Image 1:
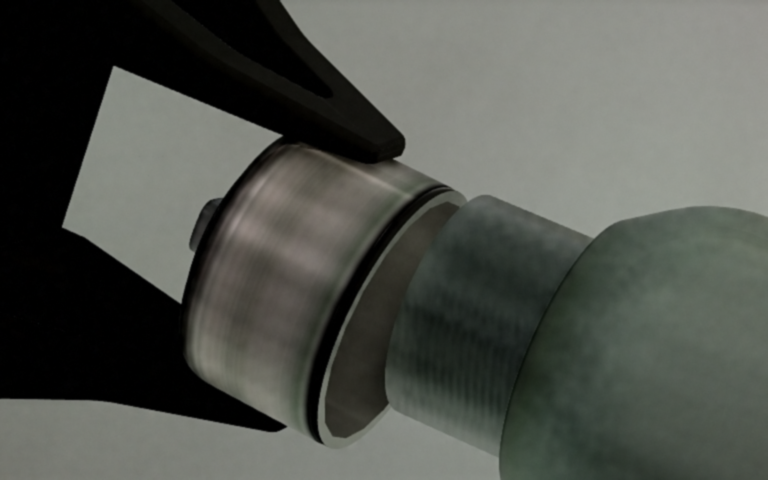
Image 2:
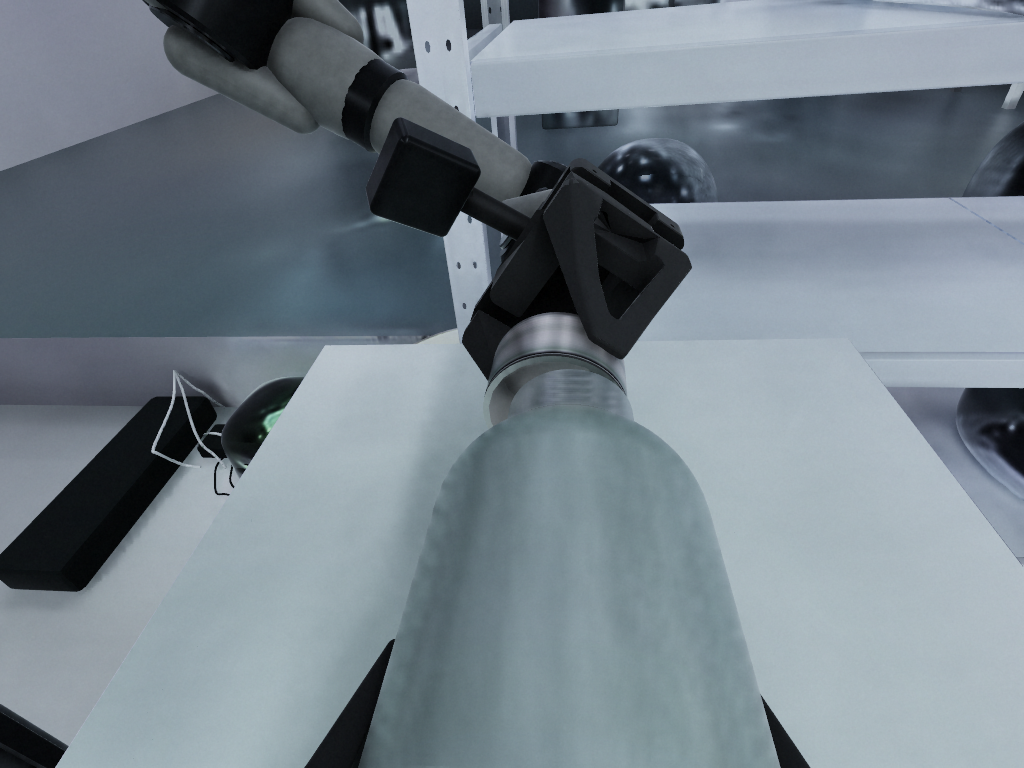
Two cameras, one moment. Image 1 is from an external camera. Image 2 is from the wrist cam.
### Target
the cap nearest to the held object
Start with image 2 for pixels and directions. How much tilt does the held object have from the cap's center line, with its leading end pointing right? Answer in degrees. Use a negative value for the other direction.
-1
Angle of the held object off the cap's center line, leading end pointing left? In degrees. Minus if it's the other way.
1
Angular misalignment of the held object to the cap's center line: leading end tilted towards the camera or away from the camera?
Away
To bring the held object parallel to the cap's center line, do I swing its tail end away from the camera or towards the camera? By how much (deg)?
4° away
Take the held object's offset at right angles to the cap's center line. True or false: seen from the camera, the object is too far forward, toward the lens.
True
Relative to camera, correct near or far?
Far
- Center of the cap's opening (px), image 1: (395, 320)
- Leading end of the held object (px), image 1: (446, 304)
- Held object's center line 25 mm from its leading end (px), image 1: (569, 358)
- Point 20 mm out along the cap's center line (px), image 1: (491, 369)
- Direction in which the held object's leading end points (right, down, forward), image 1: [-0.85, -0.37, 0.37]
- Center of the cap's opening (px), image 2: (554, 415)
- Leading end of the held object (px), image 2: (569, 421)
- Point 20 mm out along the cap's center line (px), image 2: (551, 455)
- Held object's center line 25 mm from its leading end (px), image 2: (569, 473)
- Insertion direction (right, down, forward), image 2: [0.12, -0.62, 0.78]
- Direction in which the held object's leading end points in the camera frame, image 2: [0.10, -0.56, 0.82]
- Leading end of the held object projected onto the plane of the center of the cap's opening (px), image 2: (570, 407)
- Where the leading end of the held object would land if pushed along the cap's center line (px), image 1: (413, 287)
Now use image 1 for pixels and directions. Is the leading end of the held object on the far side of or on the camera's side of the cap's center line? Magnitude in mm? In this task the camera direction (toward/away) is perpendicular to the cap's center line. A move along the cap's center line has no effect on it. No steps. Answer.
0.2 mm to the far side
